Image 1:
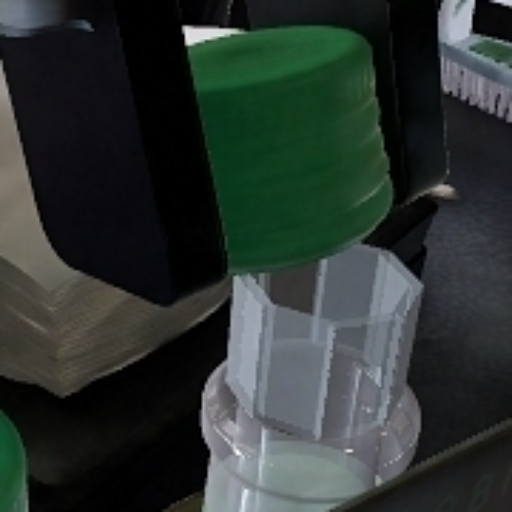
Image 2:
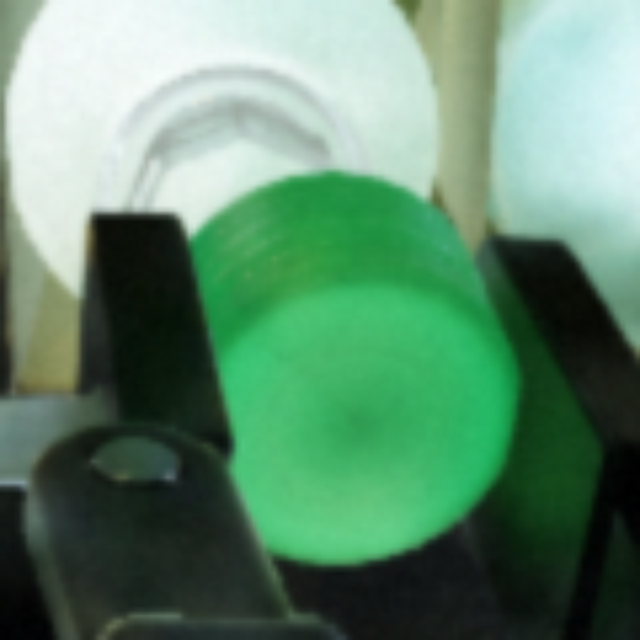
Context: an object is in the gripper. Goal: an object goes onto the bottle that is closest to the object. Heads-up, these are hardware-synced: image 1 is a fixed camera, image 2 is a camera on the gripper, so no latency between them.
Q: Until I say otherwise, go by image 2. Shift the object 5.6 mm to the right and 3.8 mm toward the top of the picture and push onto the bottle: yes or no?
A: No. That move goes the wrong way. Swing the object's tail end 6 deg to the left and 15 deg toward the top of the picture, pivoting on its leading end. Move the object 5.6 mm to the left and 3.8 mm toward the top of the picture. Then guide it straight on.
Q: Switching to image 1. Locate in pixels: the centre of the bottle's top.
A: [328, 278]
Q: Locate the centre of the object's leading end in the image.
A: [271, 229]
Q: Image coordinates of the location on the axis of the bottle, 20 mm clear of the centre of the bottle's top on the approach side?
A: [352, 100]
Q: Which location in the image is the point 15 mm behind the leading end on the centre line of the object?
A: [246, 86]
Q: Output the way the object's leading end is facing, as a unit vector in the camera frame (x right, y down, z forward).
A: [0.16, 0.87, 0.46]
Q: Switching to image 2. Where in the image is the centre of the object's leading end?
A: [317, 310]
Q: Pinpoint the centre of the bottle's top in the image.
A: [244, 247]
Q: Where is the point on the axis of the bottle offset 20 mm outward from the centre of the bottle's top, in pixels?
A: [254, 299]
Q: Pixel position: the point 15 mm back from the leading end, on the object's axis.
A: [348, 406]
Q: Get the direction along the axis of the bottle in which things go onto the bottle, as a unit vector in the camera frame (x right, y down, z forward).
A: [0.09, -0.20, 0.98]
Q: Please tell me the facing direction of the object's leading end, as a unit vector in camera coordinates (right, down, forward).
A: [-0.01, -0.44, 0.90]
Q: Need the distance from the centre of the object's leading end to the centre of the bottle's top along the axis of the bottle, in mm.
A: 5.9 mm
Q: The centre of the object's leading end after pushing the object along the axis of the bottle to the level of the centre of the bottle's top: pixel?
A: [312, 295]
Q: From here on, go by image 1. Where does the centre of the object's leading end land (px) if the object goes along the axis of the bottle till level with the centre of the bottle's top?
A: [266, 279]
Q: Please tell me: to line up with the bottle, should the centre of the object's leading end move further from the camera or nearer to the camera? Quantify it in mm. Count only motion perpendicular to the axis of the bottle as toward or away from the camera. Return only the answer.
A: further, 1.8 mm
